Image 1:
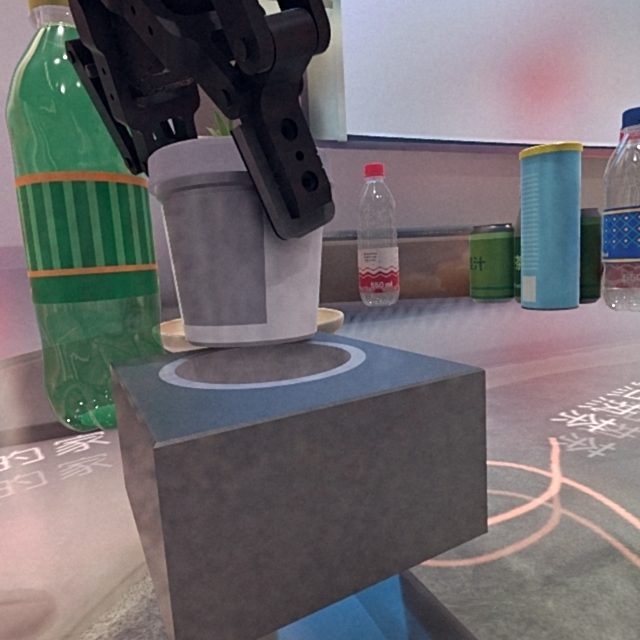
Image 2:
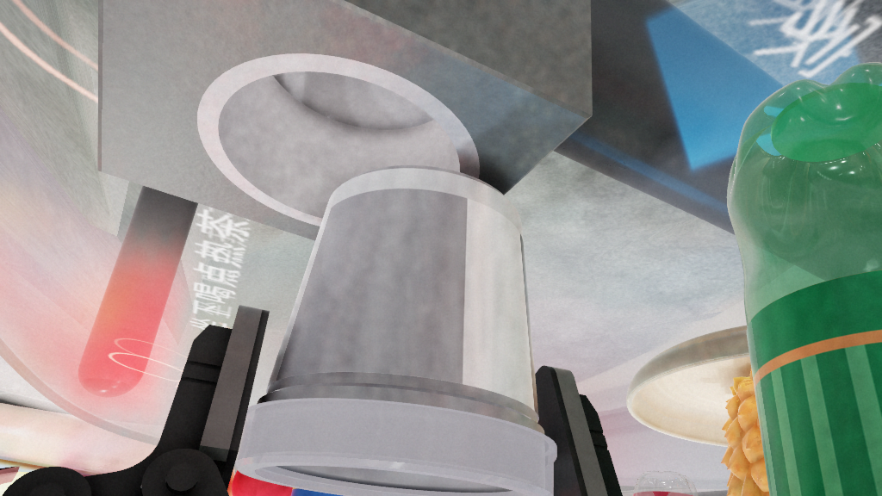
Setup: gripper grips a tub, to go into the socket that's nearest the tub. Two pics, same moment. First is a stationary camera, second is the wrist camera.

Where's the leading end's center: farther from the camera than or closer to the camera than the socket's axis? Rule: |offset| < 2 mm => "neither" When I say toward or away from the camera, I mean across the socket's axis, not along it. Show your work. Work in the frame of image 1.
Image 1: leading end at (252, 338), socket at (264, 360)
Image 2: leading end at (425, 217), socket at (340, 160)
Let g be the gap along the axis, d the offset away from image 1's camera, and s the offset to the right in image 1
s ≈ -3.7 mm
In image 1 it looks 9.2 mm out along the axis: 0.98 g + 0.21 d = 9.2
In image 2 it looks 25.2 mm across the axis (right is positive): 0.86 d - 0.51 s = 25.2
Solving: g = 3.6 mm, d = 27.1 mm
Answer: farther
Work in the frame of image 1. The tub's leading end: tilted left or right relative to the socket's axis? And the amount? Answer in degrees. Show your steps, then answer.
Leading end at (252, 338)
50 mm back along its center line: (244, 211)
If it were straight, that would be at (242, 210)
The difference has a component of 2.6 px right
At about 2.6 px/mm, that's 2.6 / 2.6 = 1.0 mm
Its back end leans asin(1.0 / 50) = 1° that way, so its leading end points left
Answer: 1 deg left
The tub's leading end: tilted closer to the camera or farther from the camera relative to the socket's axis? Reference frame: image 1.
closer
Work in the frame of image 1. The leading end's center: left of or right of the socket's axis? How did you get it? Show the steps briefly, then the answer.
Leading end at (252, 338), socket at (264, 360)
Gap along the axis ≈ 3.6 mm
Pushed straight in, it lands at (253, 347)
Its miss has a component of 10.1 px left
Scale that way ≈ 2.7 px/mm
Offset = 10.1 / 2.7 = 3.7 mm
Answer: left
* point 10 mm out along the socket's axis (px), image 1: (262, 331)
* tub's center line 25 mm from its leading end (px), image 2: (415, 303)
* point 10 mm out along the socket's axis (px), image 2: (332, 193)
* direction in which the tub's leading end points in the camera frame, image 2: [0.09, -0.89, 0.45]
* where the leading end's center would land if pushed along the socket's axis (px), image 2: (426, 206)
